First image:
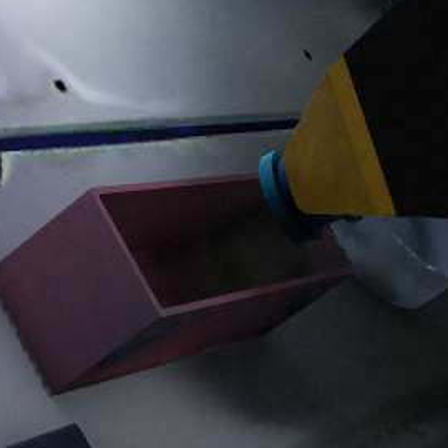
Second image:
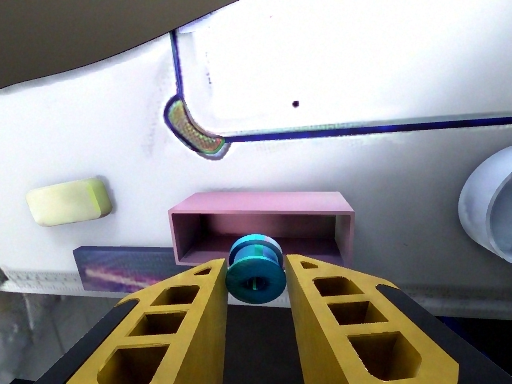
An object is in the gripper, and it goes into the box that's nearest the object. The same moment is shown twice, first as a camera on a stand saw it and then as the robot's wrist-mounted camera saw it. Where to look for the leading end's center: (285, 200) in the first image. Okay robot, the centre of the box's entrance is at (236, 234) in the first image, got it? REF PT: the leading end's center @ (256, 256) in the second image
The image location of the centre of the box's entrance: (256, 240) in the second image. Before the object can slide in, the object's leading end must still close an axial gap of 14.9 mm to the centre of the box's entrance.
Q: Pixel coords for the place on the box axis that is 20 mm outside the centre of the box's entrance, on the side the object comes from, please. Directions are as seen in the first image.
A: (296, 189)
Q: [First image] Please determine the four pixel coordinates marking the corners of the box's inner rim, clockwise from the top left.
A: (96, 193), (296, 174), (351, 267), (161, 309)
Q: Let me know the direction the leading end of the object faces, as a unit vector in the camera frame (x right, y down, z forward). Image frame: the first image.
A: [-0.86, 0.40, 0.33]
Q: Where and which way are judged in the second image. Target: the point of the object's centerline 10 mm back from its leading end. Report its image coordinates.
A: (255, 272)
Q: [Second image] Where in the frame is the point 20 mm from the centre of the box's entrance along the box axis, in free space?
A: (249, 262)
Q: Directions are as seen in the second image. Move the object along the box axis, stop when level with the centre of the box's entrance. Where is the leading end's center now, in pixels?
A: (260, 240)
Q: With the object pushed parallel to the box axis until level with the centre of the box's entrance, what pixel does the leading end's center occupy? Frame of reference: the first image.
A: (241, 233)
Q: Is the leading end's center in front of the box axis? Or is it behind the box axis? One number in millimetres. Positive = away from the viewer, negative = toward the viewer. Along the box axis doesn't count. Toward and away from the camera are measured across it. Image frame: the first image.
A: 2.0
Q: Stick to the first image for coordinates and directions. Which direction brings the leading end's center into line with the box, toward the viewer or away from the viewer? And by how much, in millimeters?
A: 2.0 mm toward
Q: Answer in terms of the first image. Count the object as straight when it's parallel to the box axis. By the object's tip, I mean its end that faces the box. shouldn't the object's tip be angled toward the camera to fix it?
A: no
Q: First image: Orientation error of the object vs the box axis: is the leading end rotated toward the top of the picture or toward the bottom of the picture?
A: up
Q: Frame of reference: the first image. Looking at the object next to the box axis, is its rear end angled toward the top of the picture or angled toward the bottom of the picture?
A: down
